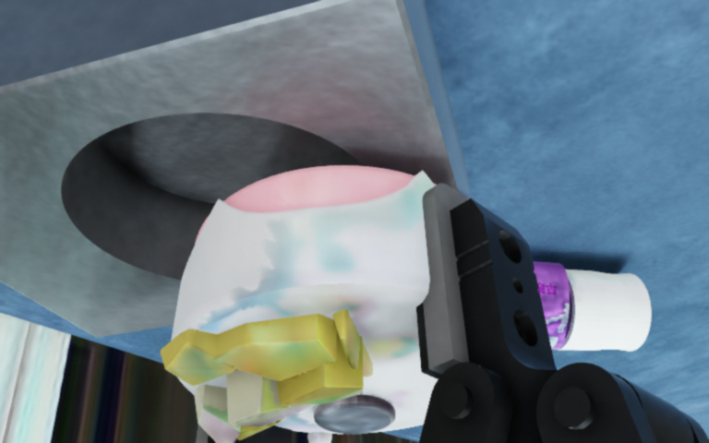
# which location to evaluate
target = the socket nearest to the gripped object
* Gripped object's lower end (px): (343, 257)
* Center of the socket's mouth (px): (228, 216)
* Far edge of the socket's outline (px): (236, 285)
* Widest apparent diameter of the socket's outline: 323 px
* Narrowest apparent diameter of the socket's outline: 171 px
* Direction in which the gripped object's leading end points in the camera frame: [-0.01, -0.80, 0.60]
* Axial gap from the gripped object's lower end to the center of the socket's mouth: 7.9 mm
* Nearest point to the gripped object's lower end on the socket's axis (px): (226, 246)
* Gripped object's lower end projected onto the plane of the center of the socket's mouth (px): (342, 228)

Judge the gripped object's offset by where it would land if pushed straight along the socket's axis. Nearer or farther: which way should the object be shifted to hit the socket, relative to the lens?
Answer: Nearer

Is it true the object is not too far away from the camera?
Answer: No

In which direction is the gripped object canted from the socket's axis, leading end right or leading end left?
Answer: Right

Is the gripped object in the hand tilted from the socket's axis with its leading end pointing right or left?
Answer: Right

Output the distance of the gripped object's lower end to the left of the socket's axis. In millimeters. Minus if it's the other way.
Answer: -26.7

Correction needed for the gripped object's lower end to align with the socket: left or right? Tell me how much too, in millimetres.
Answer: 26.7 mm left

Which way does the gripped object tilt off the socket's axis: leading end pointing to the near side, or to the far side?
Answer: Far side
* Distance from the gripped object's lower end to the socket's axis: 27.1 mm
